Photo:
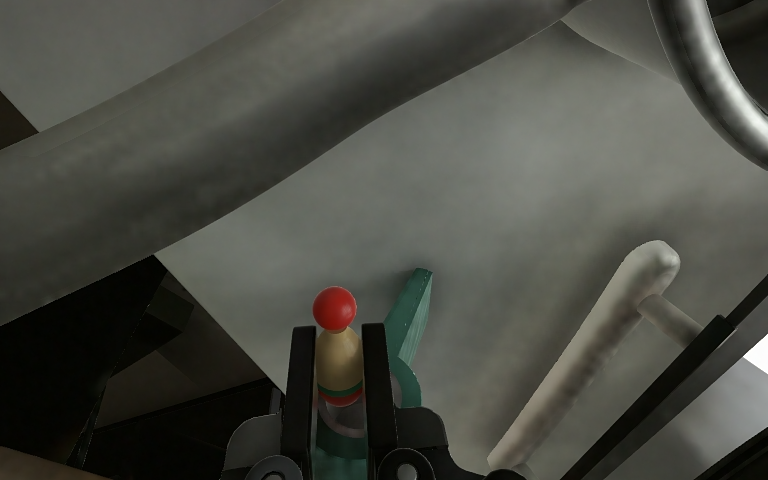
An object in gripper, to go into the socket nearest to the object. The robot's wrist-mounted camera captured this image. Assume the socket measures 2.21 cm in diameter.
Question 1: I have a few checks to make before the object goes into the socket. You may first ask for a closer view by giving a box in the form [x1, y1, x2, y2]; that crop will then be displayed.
[250, 270, 460, 480]
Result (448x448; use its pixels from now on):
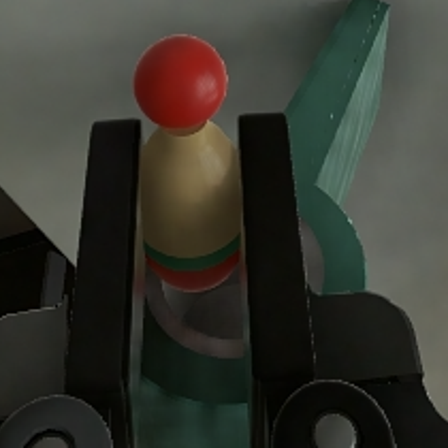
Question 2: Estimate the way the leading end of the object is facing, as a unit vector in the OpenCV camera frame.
[0.00, 0.83, 0.56]
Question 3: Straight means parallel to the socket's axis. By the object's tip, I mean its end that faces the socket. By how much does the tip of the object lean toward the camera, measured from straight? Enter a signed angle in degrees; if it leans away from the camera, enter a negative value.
2°
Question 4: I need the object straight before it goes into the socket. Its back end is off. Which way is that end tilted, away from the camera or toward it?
Away from the camera.
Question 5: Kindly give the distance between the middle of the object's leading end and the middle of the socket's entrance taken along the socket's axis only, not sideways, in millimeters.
4.8
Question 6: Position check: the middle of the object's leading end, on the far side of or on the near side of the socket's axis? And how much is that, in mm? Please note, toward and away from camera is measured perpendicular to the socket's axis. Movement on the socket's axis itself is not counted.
0.3 mm to the near side
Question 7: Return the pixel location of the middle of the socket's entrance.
[234, 268]
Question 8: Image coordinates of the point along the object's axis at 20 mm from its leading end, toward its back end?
[187, 164]
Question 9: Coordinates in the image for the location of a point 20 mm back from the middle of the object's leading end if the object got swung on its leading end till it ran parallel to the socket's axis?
[187, 169]
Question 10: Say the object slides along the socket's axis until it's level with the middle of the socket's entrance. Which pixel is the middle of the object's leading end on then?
[198, 274]
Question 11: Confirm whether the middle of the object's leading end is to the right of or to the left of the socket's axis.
Left
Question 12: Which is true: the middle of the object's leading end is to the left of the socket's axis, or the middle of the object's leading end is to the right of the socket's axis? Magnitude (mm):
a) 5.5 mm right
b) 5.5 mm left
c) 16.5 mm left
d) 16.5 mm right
b
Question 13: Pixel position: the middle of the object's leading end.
[196, 256]
